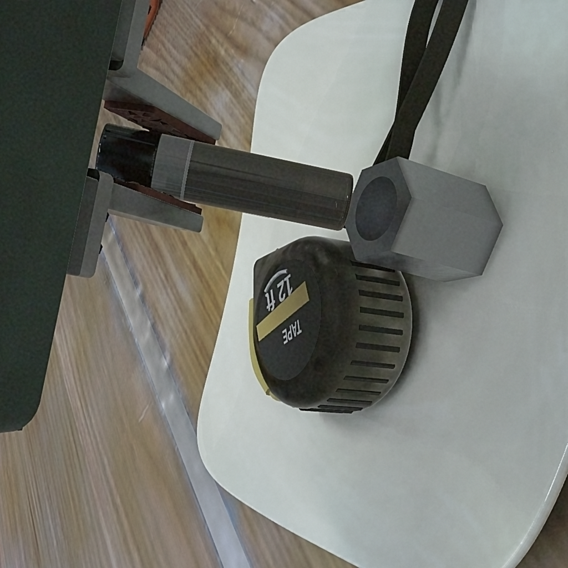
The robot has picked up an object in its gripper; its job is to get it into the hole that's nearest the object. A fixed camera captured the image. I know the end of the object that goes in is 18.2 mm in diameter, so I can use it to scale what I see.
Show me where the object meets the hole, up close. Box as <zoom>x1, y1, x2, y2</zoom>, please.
<zoom>200, 0, 500, 300</zoom>
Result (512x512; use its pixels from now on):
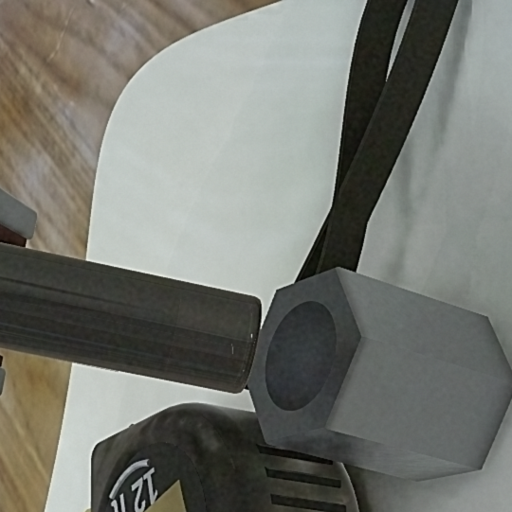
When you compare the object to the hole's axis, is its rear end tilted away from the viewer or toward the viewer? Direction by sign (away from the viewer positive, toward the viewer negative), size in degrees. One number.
+26
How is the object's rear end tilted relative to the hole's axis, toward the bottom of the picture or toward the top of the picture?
Down
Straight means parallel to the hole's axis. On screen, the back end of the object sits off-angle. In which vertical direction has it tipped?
Down
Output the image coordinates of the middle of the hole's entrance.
[299, 355]
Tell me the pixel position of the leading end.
[251, 346]
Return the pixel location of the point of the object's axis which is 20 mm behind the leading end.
[144, 324]
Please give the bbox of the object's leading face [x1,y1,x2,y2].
[239, 297, 263, 395]
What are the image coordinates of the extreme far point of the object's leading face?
[245, 342]
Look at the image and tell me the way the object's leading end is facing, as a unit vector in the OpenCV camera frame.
[0.98, 0.19, 0.08]
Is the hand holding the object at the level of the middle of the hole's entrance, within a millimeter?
No
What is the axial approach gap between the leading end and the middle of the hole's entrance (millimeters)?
11.0
